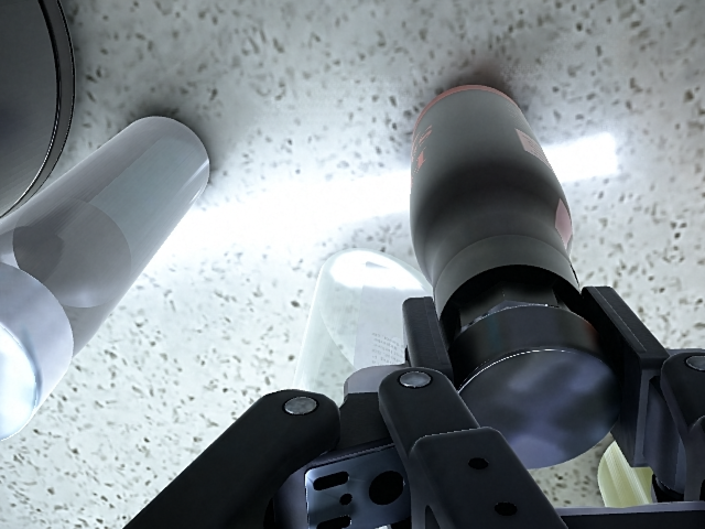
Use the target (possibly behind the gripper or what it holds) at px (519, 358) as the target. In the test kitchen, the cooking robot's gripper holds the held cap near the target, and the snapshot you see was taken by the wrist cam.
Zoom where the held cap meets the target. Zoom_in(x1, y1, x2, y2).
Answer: zoom_in(430, 250, 670, 490)
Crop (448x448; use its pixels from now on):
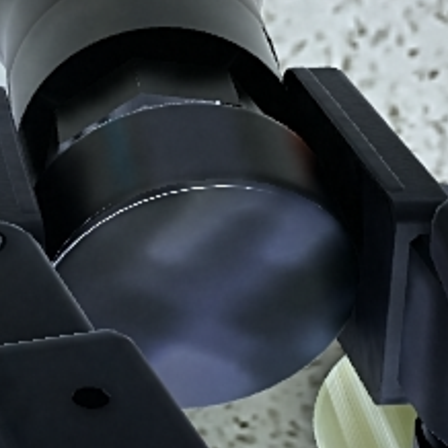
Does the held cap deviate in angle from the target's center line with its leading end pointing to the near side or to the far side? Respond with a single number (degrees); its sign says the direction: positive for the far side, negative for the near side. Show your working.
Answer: If it were straight, the held cap would be seen about 33° from end-on
It's seen about 44° from end-on
Its rear end leans 44 - 33 = 11° to the far side, so its leading end points to the near side
Answer: -11
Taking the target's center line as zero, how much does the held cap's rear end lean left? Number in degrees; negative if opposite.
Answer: -3
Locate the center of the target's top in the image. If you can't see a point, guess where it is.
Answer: (167, 201)
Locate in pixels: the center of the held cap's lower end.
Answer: (172, 219)
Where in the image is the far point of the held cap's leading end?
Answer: (195, 322)
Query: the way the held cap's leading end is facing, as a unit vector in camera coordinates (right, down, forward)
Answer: [-0.02, -0.57, 0.82]
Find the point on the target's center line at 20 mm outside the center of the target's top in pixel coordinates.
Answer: (192, 311)
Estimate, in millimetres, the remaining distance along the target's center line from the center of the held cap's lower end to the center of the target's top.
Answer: 3.9 mm
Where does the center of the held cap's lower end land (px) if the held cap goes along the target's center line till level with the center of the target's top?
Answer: (168, 199)
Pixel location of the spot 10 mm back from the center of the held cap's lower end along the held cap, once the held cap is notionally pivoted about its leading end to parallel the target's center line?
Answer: (185, 273)
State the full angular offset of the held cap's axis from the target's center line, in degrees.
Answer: 11 degrees
